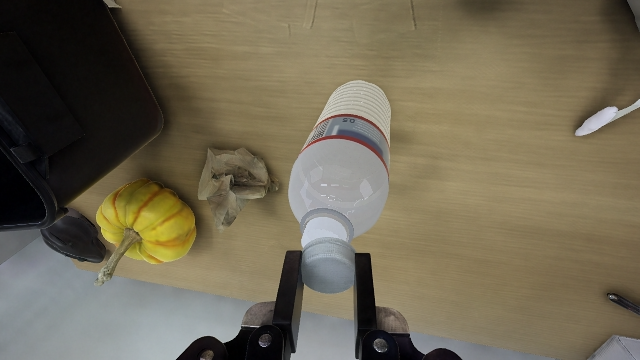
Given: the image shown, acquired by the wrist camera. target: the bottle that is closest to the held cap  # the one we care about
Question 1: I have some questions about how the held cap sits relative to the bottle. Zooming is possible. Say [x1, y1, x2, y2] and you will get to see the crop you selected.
[270, 190, 380, 300]
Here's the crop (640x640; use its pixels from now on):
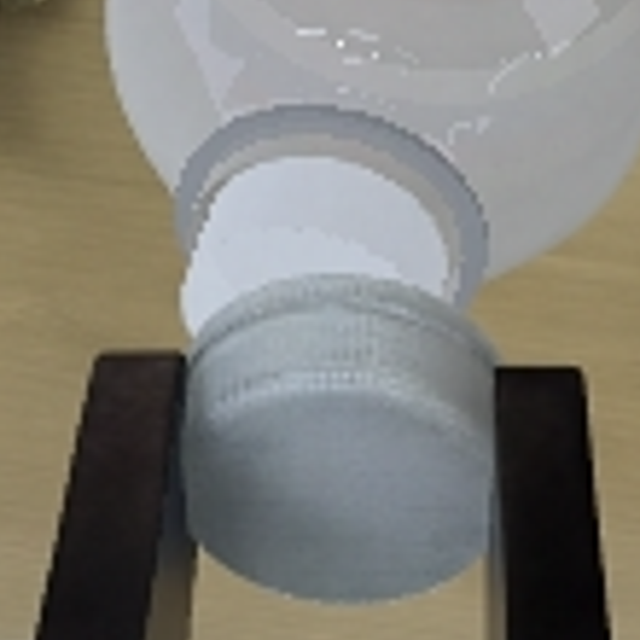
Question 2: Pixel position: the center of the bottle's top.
[305, 323]
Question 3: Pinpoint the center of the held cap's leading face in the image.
[344, 394]
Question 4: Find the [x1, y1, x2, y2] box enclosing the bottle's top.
[182, 227, 432, 412]
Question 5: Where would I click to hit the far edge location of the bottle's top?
[285, 406]
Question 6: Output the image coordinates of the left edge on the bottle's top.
[180, 290]
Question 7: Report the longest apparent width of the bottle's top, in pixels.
256 px
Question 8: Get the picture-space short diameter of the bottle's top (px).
175 px
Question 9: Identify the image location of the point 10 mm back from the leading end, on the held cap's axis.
[339, 489]
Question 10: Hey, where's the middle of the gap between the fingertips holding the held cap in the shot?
[341, 440]
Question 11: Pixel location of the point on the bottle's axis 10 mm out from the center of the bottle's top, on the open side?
[281, 412]
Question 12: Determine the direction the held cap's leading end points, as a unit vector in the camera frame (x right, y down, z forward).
[0.07, -0.54, 0.84]
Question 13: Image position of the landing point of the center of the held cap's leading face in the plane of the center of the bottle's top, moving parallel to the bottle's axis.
[354, 351]
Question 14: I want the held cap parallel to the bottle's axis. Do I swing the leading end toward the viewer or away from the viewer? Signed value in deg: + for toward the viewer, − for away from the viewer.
+2.4
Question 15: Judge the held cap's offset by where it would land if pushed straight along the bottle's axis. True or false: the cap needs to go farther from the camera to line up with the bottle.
False
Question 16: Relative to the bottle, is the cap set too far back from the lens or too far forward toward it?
Too far back from the lens, 1.9 mm.
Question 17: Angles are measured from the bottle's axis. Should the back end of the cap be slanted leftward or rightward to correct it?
It should be slanted leftward.
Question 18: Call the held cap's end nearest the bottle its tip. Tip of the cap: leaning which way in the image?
Left
